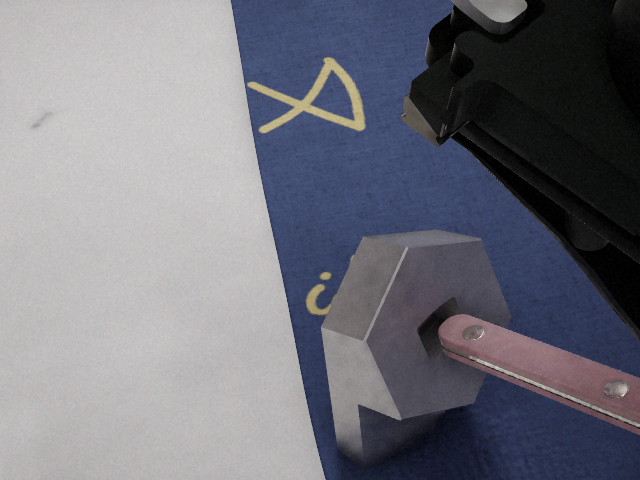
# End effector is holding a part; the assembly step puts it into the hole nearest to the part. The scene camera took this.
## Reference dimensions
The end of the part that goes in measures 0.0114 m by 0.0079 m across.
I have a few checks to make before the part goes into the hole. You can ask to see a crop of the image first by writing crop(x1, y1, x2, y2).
crop(380, 220, 570, 410)
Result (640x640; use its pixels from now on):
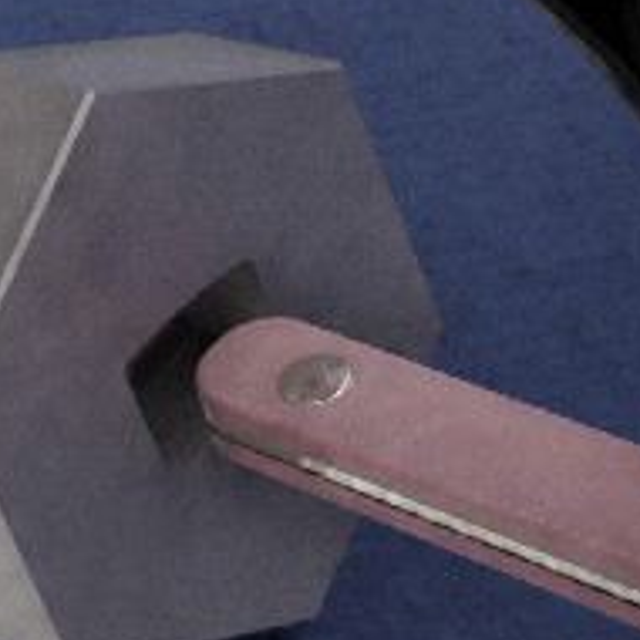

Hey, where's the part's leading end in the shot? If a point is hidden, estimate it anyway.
x=222, y=373

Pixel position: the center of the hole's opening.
x=210, y=365

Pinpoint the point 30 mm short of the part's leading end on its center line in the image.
x=504, y=483

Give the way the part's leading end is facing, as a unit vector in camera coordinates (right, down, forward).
[-0.66, -0.23, 0.72]

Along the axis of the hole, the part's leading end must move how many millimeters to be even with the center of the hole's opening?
1.0 mm

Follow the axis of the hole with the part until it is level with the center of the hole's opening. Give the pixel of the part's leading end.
x=214, y=371

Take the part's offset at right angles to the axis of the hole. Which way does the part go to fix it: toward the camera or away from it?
Toward the camera, 0.7 mm.

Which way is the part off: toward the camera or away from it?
Away from the camera, 0.7 mm.

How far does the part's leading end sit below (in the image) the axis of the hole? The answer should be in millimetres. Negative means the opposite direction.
0.4

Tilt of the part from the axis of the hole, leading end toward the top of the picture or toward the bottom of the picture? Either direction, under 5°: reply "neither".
neither

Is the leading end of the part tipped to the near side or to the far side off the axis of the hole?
Near side
